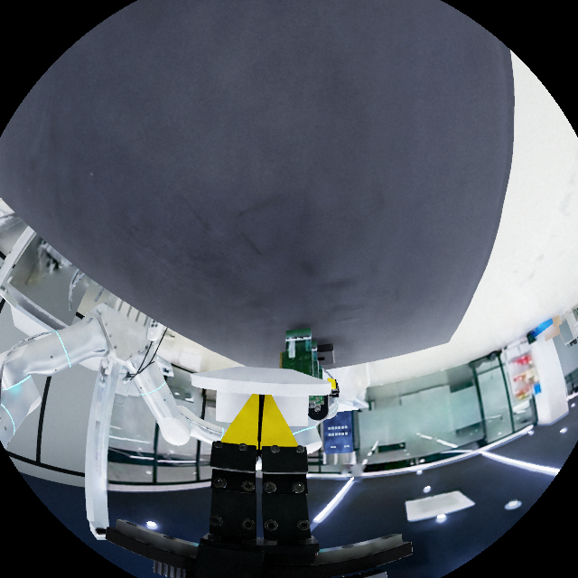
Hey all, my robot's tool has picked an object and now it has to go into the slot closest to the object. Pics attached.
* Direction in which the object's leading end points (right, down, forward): [-0.09, 0.31, 0.95]
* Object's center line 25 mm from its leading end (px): (265,370)
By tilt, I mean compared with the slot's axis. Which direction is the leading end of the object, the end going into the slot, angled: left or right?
left
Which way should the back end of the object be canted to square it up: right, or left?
It should be canted left.
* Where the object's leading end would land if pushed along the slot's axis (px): (296,360)
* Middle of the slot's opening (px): (307,360)
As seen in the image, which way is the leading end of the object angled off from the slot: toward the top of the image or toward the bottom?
bottom
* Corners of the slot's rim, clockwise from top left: (291,360), (324,356), (324,360), (291,363)
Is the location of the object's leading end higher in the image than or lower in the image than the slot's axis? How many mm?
Can't tell exactly from this view: somewhere between 2.0 mm higher and 9.0 mm lower. I'd look again from closer, or from another side.
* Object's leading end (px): (265,370)
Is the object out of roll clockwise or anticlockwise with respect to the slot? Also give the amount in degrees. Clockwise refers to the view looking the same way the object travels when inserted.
7° clockwise
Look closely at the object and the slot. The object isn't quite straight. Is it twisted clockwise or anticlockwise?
clockwise
